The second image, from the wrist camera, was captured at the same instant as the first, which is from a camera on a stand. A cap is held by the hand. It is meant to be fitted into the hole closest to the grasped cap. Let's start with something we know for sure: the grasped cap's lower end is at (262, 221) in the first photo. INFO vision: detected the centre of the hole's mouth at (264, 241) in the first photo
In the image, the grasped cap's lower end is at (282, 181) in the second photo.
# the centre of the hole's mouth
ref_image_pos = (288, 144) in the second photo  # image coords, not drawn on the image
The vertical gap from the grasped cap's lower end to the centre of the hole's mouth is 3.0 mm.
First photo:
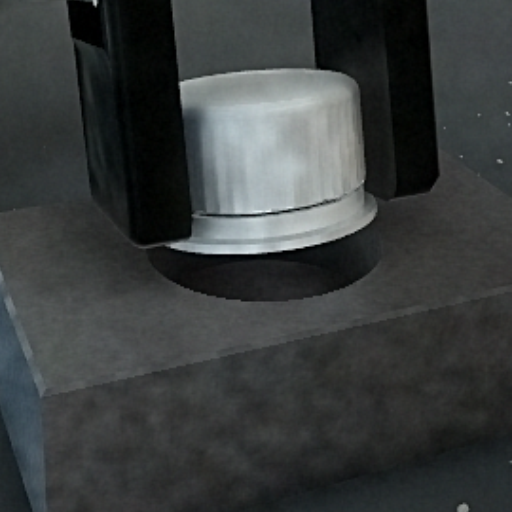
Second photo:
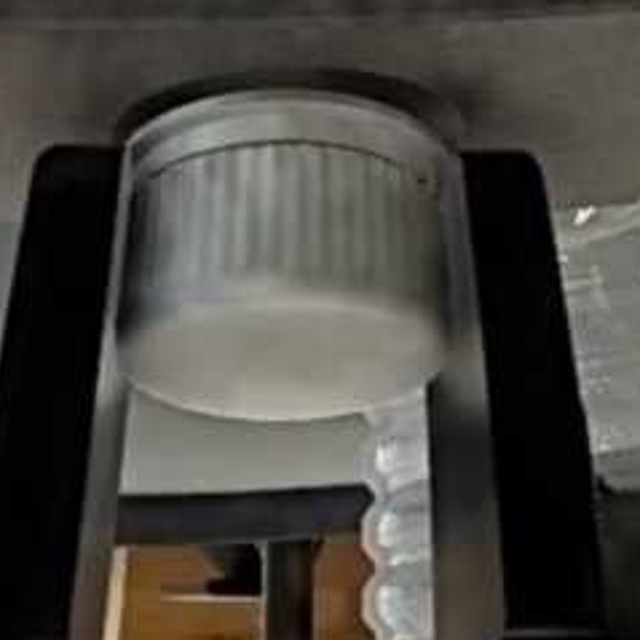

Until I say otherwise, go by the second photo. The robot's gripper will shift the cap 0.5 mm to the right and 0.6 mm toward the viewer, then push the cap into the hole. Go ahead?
No. Tilt the cap's rear end 10.5 degrees away from the viewer, pivoting on its leading end. Then make that move, and slide it straight in.
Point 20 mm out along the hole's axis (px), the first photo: (265, 84)
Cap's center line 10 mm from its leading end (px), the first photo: (256, 139)
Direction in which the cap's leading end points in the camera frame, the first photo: [0.08, 0.99, 0.09]
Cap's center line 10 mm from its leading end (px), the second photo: (281, 291)
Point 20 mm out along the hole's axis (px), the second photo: (290, 384)
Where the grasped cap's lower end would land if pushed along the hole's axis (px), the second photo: (281, 147)
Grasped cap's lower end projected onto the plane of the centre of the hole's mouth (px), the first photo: (262, 244)
